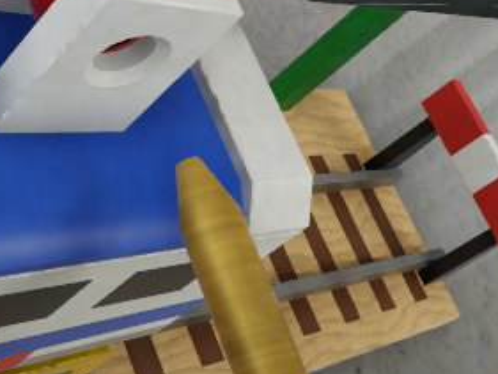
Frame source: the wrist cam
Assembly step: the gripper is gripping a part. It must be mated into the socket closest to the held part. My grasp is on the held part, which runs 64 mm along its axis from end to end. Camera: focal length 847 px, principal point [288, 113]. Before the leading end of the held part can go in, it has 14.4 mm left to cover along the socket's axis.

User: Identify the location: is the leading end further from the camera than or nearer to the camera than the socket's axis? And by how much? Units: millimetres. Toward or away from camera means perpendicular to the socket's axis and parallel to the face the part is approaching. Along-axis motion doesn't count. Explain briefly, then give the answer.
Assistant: Leading end at [187, 162], socket at [128, 60]
Gap along the axis ≈ 14.4 mm
Pushed straight in, it lands at [149, 68]
Its miss has a component of 14.4 px further from the camera
Scale that way ≈ 3.48 px/mm
Offset = 14.4 / 3.48 = 4.1 mm
Final answer: 4.1 mm further
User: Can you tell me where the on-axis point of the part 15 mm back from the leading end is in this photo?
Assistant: [230, 271]
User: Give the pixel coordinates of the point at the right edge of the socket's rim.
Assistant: [166, 46]
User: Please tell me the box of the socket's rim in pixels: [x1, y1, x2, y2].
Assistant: [90, 38, 166, 82]
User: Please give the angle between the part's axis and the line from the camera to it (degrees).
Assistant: 71
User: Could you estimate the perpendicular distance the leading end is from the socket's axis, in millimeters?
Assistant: 4.7
